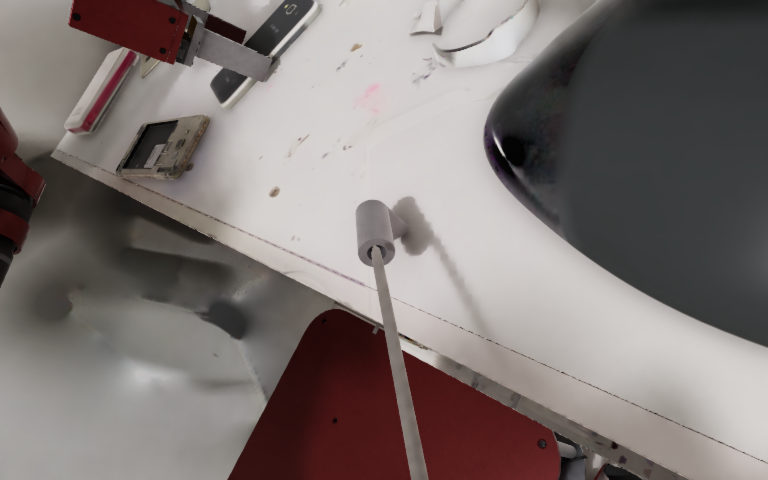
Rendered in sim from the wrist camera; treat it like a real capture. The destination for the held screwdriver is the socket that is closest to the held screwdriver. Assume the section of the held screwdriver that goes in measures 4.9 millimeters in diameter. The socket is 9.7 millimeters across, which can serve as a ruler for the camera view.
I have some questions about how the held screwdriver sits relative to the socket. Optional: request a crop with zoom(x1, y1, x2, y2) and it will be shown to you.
zoom(320, 190, 430, 300)
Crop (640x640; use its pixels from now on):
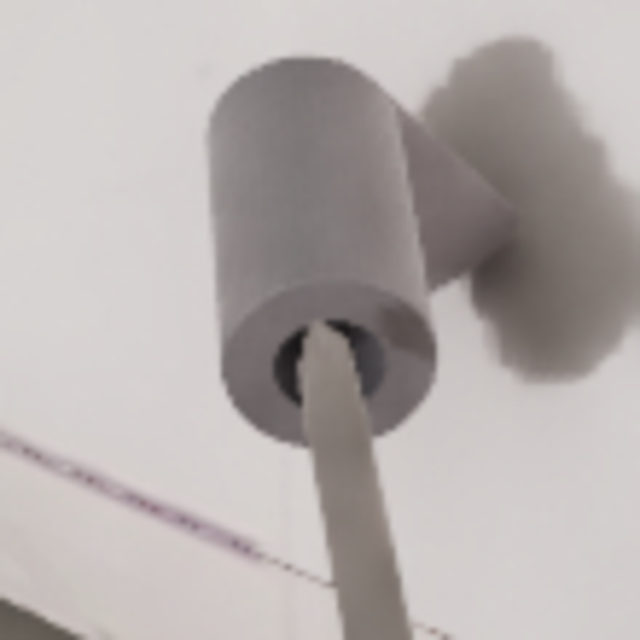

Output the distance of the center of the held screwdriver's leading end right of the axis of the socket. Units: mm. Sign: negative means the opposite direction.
-0.7

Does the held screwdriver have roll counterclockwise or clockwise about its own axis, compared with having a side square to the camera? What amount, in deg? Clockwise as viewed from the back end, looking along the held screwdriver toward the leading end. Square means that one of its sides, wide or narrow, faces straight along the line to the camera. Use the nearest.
Can't tell exactly from this view: somewhere between 31° clockwise and 0°. A closer look or another angle would help.

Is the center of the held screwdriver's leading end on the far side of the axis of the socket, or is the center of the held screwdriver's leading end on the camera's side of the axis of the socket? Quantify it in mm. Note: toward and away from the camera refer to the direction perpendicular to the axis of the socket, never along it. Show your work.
Leading end at (317, 322), socket at (330, 366)
Gap along the axis ≈ 5.8 mm
Pushed straight in, it lands at (312, 280)
Its miss has a component of 87.9 px towards the camera
Scale that way ≈ 9.57 px/mm
Offset = 87.9 / 9.57 = 9.2 mm
Final answer: Camera's side, 9.2 mm

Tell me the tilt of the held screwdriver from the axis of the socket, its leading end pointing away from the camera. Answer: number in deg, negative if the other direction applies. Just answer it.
-3

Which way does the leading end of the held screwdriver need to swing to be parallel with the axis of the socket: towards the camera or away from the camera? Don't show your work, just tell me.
Away

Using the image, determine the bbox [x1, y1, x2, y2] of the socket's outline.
[273, 321, 387, 411]

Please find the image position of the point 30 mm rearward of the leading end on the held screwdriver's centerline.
(369, 592)

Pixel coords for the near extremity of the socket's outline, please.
(325, 321)

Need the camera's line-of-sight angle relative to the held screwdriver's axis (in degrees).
41°

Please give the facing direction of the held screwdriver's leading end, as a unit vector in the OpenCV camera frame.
[-0.14, -0.63, 0.76]

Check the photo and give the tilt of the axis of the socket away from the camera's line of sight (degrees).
38°

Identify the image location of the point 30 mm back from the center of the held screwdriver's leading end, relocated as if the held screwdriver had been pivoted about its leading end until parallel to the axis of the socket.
(347, 577)
